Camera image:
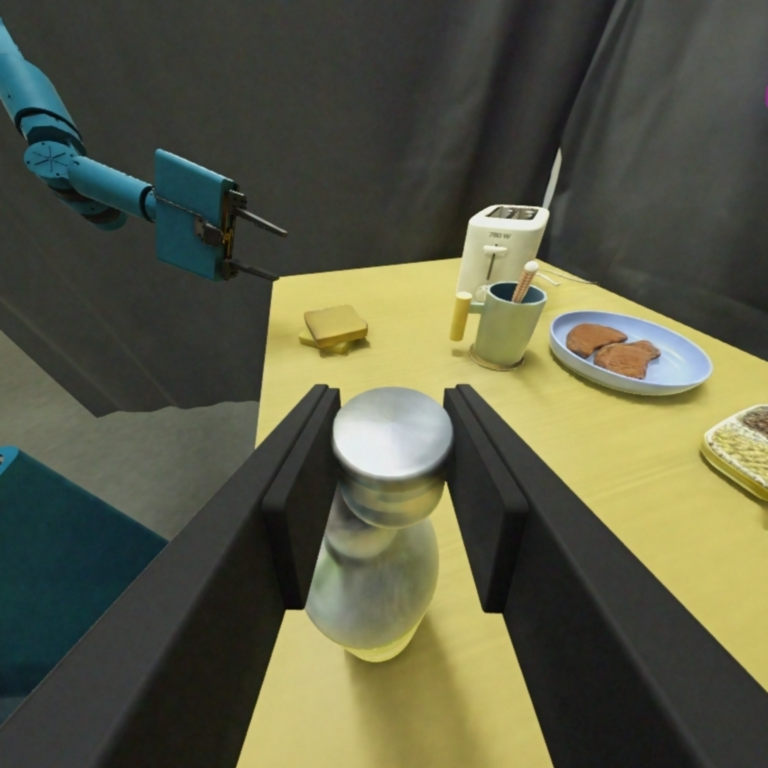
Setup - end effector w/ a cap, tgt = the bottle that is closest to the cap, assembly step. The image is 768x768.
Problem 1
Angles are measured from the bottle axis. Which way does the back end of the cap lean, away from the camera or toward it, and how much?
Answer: Away from the camera, 4 degrees.
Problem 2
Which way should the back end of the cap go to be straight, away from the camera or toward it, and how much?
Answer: Toward the camera, 4 degrees.
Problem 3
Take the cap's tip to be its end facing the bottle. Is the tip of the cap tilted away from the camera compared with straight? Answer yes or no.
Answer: no
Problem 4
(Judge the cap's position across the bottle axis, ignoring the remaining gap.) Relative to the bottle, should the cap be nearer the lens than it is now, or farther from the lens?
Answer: Farther
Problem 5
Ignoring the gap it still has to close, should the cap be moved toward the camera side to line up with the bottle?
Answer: No
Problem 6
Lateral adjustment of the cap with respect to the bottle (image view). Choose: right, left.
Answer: Left
